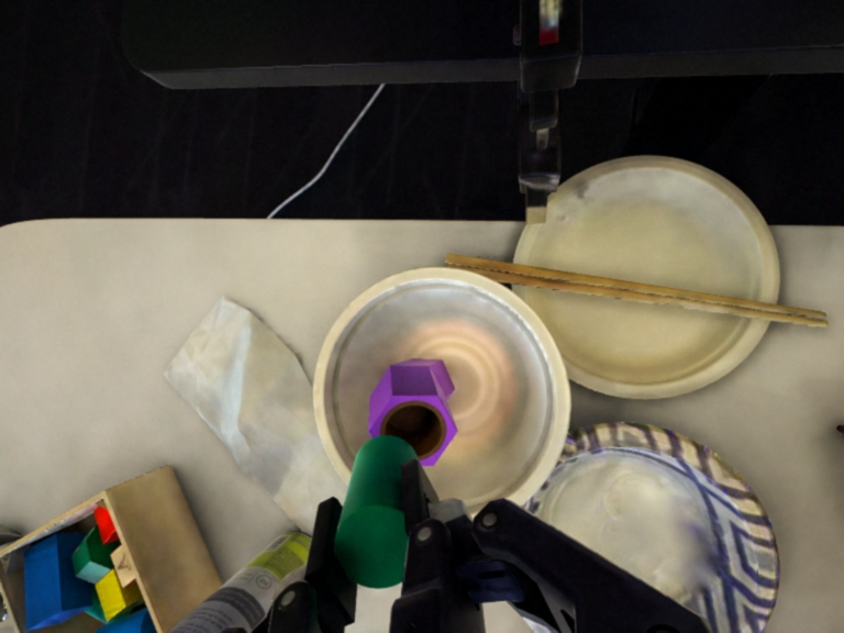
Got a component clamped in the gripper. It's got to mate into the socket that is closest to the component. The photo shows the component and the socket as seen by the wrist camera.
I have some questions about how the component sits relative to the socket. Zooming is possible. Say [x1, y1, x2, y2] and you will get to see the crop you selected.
[260, 350, 530, 620]
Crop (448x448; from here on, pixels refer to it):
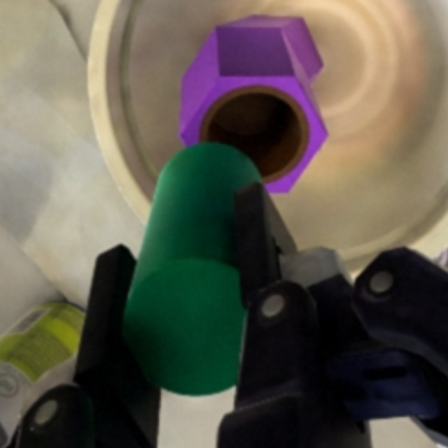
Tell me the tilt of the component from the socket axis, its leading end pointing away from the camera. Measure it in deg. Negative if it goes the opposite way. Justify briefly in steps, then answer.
If it were straight, the component would be seen about 32° from end-on
It's seen about 25° from end-on
Its back end leans 32 - 25 = 7° closer to the camera, so its leading end points farther from the camera
So: 7
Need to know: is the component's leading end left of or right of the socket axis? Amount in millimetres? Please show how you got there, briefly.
Leading end at (210,192), socket at (254,136)
Gap along the axis ≈ 30.6 mm
Pushed straight in, it lands at (208,138)
Its miss has a component of 46.1 px left
Scale that way ≈ 3.16 px/mm
Offset = 46.1 / 3.16 = 14.6 mm
So: 14.6 mm left
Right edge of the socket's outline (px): (301,131)
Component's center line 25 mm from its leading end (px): (205,239)
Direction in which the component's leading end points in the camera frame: [-0.04, -0.12, 0.99]
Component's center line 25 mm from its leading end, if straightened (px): (211,250)
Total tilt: 8°
